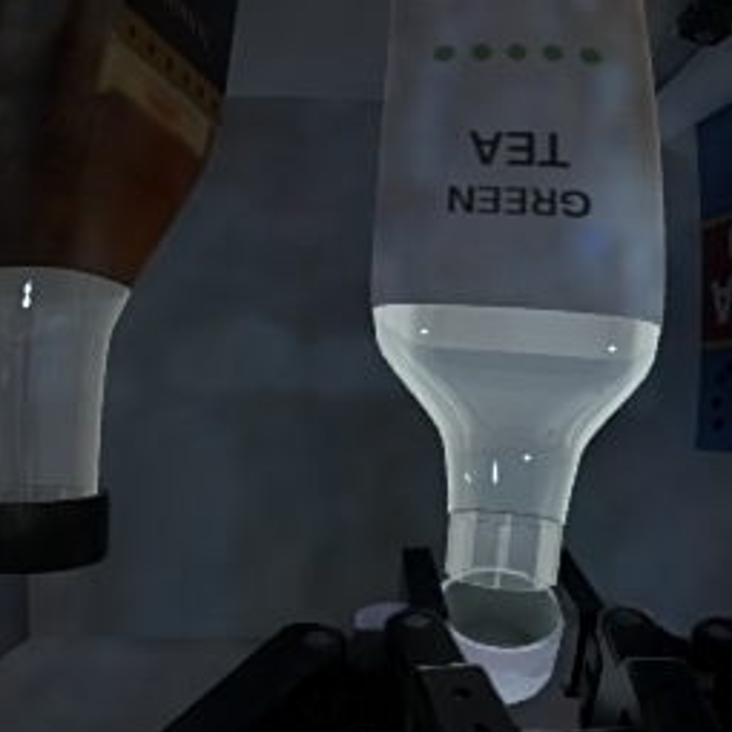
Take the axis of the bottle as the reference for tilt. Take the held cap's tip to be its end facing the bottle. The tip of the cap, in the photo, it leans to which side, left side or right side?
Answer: right

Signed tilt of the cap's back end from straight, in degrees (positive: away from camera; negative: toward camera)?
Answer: +25°
